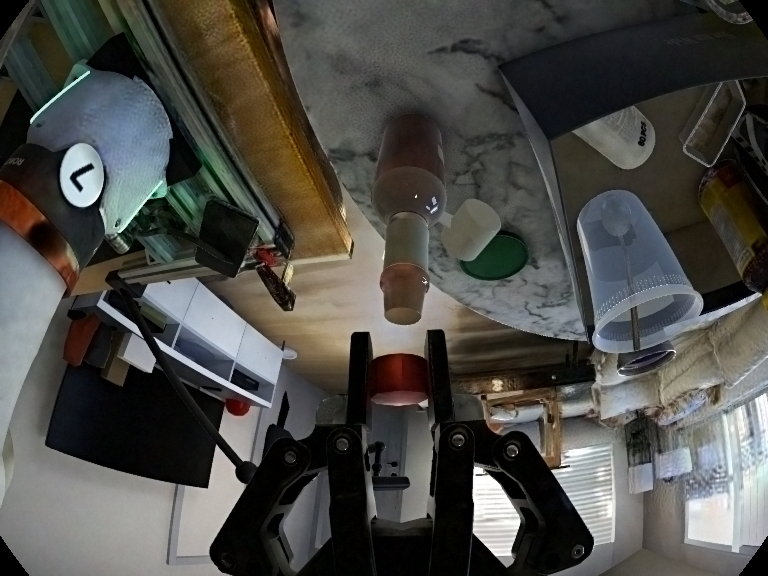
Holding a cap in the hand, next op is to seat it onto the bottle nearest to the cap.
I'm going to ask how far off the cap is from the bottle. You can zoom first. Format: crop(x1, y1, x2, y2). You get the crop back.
crop(320, 200, 540, 420)
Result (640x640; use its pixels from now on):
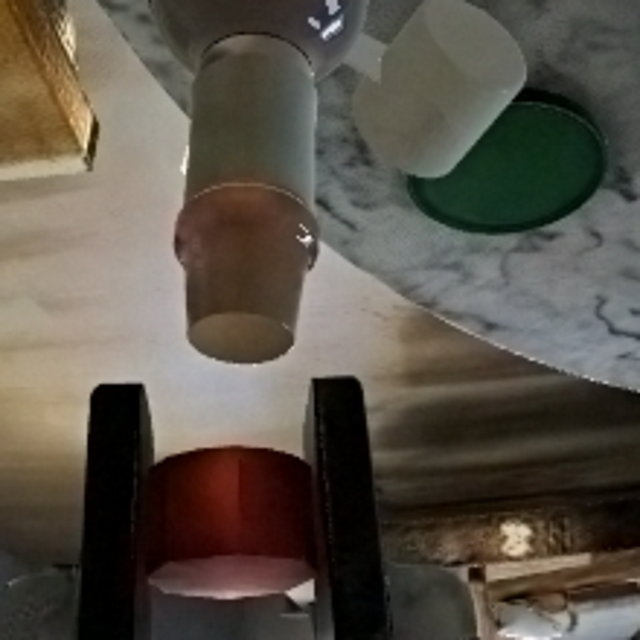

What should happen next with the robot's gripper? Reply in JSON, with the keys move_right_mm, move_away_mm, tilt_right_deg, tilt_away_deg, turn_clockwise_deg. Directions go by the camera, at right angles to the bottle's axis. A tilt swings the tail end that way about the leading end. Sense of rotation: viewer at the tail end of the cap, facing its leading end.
{"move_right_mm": 0.3, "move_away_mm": 10.9, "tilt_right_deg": -5, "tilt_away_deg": 1, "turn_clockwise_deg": 0}
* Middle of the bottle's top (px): (240, 340)
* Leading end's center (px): (228, 479)
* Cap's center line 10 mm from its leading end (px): (230, 546)
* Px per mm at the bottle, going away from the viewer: 2.9
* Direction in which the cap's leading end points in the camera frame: [0.00, -0.82, 0.58]
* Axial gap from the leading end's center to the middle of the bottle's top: 28.8 mm
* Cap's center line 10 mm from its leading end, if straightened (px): (223, 546)
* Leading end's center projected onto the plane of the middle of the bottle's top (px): (241, 306)
